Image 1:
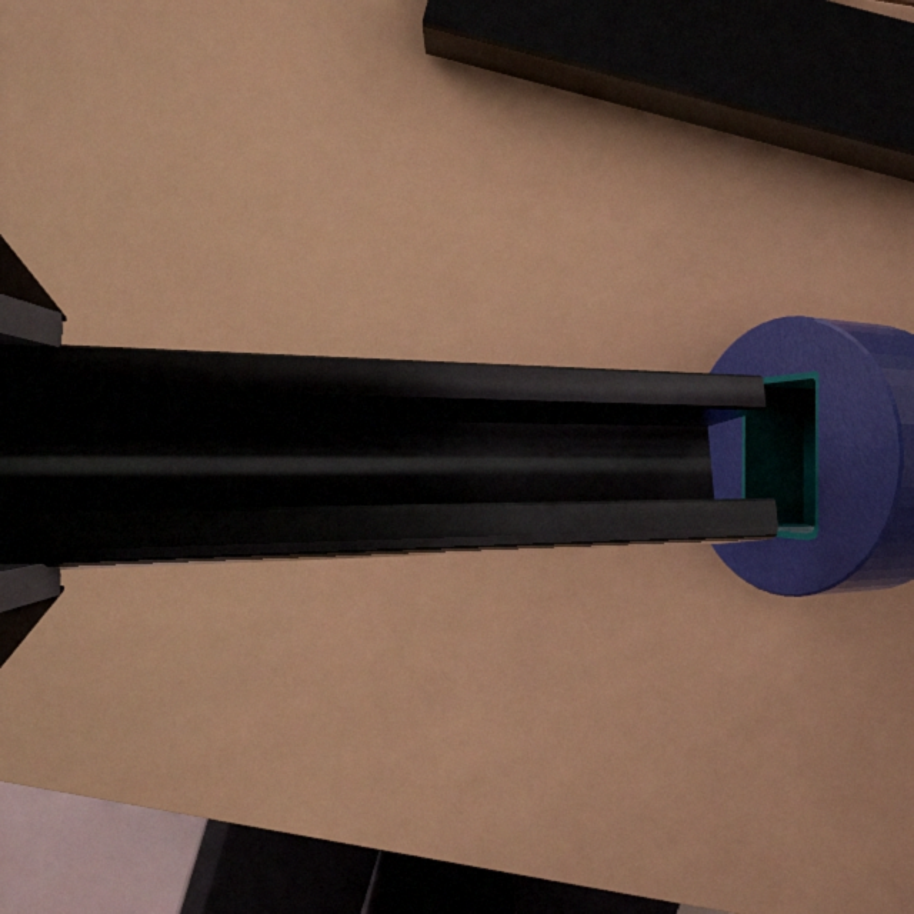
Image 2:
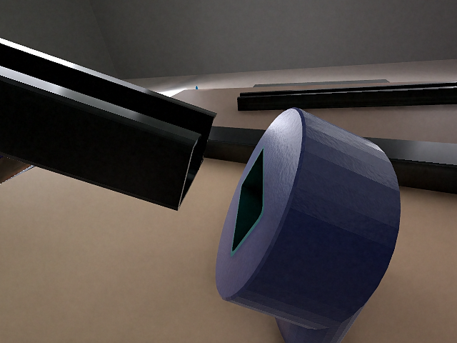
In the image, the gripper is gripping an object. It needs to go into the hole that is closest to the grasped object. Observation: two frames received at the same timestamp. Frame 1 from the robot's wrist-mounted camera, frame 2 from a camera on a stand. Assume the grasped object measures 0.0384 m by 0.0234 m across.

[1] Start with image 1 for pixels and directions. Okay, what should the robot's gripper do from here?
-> Tilt the object's rear end 4° nearer to the camera, pivoting on its leading end. Twist it 8° clockwise, as seen from its rear end. Move the object 2 mm toward the top of the picture and 10 mm further from the camera. Then push it straight in.

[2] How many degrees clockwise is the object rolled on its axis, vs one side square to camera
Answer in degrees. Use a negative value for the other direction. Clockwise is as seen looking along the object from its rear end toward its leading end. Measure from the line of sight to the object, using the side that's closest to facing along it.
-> -8
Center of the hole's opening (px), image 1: (778, 456)
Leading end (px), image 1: (738, 462)
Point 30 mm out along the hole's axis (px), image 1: (689, 455)
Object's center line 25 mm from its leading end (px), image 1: (650, 462)
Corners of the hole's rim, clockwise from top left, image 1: (745, 385), (815, 378), (815, 534), (744, 527)
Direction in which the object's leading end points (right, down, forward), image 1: [0.93, 0.00, 0.36]
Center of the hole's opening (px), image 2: (249, 195)
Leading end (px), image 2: (200, 155)
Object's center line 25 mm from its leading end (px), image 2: (131, 132)
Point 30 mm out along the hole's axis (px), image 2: (179, 167)
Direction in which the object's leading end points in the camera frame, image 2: [0.95, 0.31, 0.06]
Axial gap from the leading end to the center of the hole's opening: 24 mm
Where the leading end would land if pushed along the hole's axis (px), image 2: (260, 180)
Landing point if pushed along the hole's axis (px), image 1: (809, 463)
